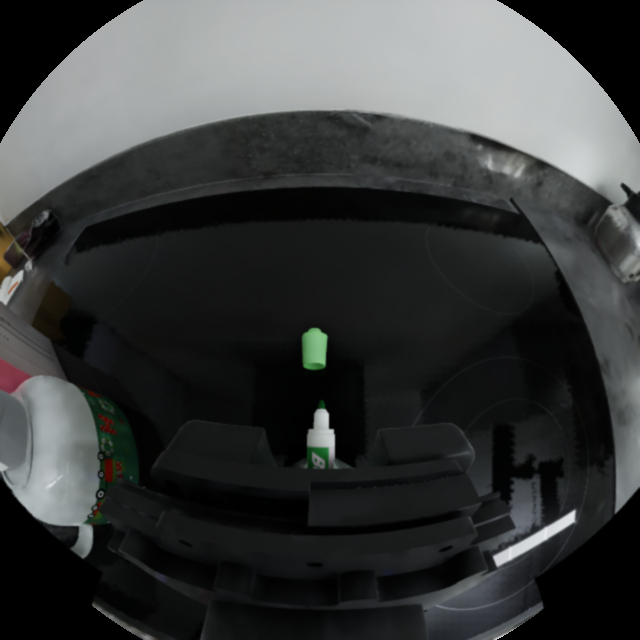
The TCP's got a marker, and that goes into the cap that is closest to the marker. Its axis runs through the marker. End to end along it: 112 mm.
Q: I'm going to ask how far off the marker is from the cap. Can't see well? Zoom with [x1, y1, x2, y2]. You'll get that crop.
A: [270, 340, 380, 450]
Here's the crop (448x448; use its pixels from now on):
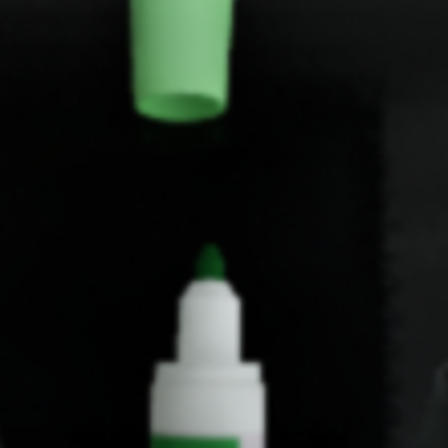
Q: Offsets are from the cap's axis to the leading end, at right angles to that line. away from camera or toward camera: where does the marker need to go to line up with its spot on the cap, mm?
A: away from camera, 6.3 mm
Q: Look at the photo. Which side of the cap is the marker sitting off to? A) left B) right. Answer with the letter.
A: B
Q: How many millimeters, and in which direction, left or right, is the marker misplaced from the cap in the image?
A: 5.3 mm, right
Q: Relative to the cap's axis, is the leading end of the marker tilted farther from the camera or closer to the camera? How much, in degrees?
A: Closer, 4°
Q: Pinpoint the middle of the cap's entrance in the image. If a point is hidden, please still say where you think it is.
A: (179, 106)
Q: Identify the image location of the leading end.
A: (210, 244)
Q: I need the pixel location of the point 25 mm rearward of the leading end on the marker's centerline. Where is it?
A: (208, 401)
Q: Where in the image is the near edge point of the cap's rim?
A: (179, 92)
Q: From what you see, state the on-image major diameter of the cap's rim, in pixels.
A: 82 px
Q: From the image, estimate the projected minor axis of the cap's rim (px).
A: 26 px
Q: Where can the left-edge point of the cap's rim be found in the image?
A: (138, 106)
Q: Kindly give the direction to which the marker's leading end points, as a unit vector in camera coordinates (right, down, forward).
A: [0.01, -0.90, 0.44]
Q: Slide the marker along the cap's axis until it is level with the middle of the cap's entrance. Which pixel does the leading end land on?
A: (210, 94)
